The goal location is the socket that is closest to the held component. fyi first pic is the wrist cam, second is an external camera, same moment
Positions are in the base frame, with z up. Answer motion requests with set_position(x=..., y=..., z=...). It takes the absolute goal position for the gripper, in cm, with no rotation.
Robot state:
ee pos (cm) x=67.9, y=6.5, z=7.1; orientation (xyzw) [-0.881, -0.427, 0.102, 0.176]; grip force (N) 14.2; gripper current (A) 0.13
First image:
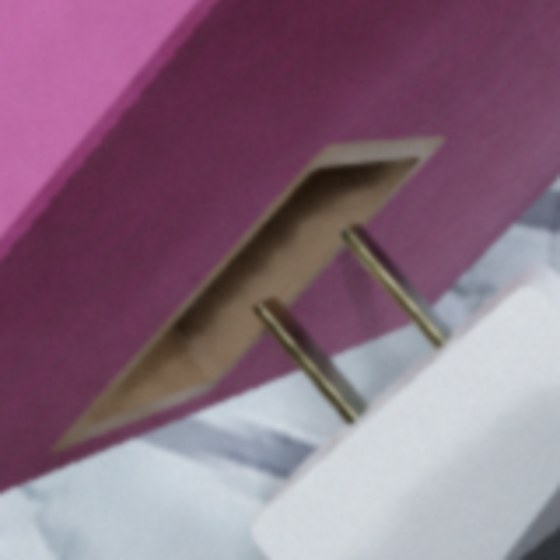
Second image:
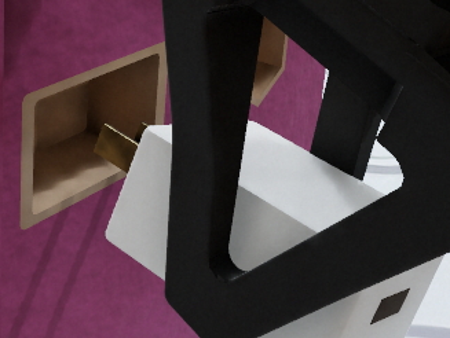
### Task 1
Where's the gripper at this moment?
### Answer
x=67.9, y=6.5, z=7.1
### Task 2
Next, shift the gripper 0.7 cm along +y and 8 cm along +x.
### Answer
set_position(x=75.9, y=7.2, z=7.1)
